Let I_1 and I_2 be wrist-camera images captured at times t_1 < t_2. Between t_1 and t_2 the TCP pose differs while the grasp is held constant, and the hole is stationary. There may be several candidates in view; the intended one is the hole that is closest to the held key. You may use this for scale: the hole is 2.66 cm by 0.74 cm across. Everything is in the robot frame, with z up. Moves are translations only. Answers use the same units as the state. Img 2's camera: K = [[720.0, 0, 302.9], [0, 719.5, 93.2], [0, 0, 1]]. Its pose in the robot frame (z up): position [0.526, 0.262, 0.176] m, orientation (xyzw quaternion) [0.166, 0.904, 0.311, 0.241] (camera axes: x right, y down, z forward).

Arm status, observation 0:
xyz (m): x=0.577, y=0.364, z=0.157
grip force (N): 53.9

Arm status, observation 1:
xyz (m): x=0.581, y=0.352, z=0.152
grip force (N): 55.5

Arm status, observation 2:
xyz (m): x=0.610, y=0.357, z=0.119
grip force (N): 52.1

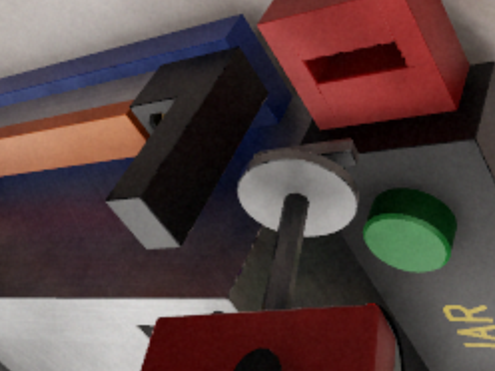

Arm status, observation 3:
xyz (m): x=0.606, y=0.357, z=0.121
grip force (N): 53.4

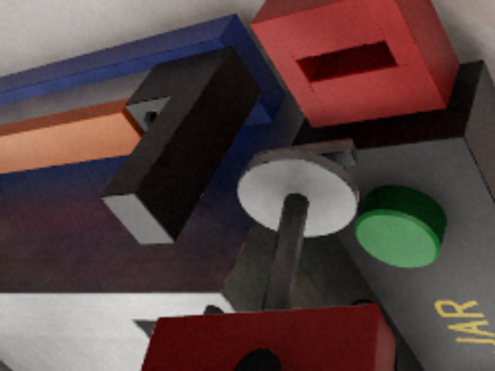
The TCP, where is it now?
x=0.606, y=0.357, z=0.121
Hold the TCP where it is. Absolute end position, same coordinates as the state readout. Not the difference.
x=0.606, y=0.357, z=0.121
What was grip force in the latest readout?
53.4 N
